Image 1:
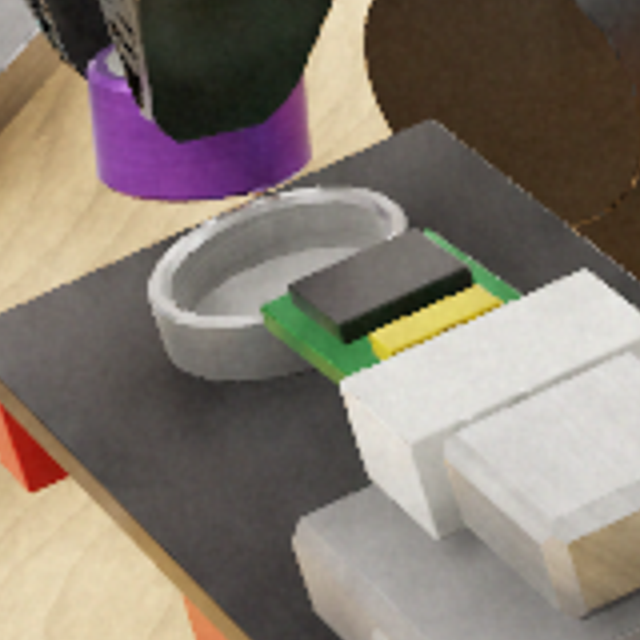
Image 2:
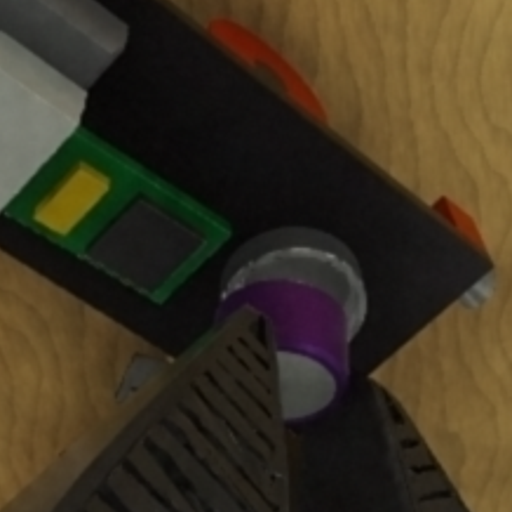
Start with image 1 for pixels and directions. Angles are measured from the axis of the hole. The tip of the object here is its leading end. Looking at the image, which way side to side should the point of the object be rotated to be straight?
Right

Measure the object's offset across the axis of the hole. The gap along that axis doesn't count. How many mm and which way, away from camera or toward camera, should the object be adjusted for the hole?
11.1 mm away from the camera.

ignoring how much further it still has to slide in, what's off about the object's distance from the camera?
it's too close

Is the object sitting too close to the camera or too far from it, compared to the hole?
Too close

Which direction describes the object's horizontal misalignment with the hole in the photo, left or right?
Left

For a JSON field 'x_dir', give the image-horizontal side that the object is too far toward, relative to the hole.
left

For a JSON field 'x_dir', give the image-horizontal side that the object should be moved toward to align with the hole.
right

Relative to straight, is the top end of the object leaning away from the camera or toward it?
It leans 6 degrees away from the camera.

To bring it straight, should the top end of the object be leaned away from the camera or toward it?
Lean it 6 degrees toward the camera.

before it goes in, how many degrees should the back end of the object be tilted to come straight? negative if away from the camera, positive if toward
+6°
